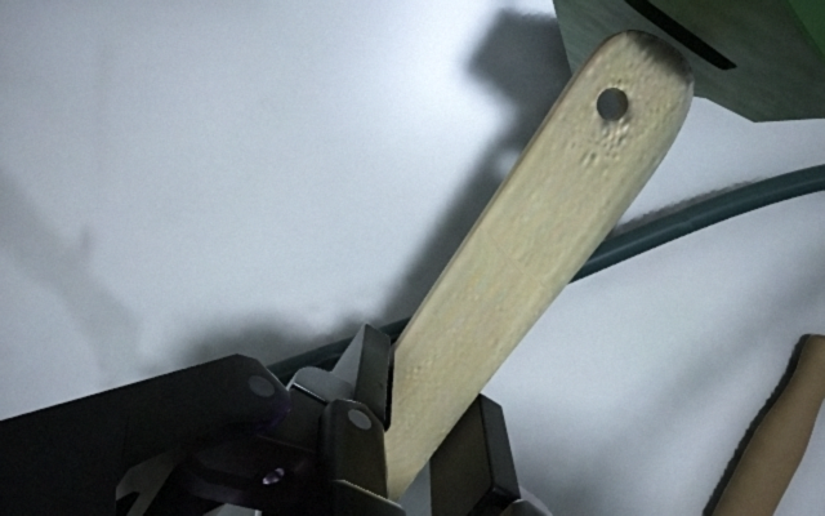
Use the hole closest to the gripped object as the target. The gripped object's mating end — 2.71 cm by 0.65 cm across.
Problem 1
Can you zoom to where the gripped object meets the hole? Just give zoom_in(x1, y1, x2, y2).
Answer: zoom_in(355, 0, 825, 470)
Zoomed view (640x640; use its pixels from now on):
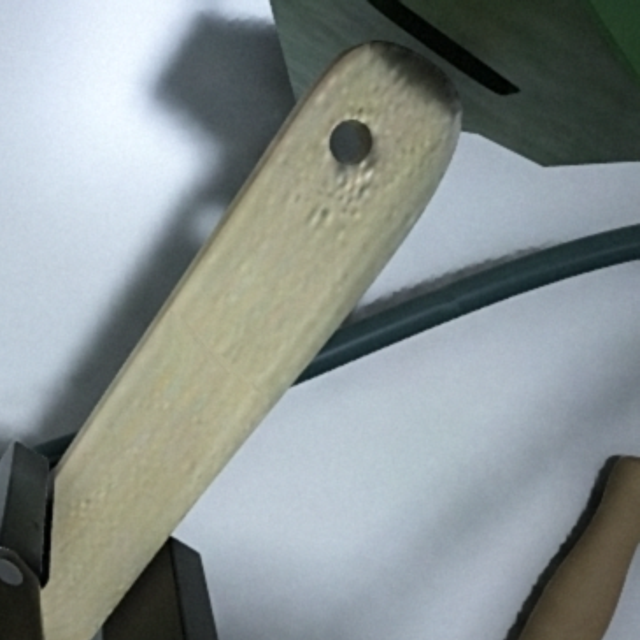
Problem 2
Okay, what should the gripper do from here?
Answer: Roll the gripped object 4.8° counterclockwise, as seen from its tail end. Shift the gripped object 4.4 mm closer to the camera. Then slide it straight in.
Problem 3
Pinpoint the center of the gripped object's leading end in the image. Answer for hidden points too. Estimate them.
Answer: (424, 61)
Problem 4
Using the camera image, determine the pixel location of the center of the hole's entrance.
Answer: (436, 41)
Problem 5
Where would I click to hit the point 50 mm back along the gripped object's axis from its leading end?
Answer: (250, 312)
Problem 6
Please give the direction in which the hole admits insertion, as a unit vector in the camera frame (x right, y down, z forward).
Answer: [0.55, -0.82, -0.14]
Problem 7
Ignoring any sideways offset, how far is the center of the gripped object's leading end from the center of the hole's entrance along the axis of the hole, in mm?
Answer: 2.2 mm
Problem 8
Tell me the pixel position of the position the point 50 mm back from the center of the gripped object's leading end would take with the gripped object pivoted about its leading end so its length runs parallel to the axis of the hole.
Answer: (249, 312)
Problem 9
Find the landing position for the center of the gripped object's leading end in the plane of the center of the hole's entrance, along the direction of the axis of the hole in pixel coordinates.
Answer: (432, 50)
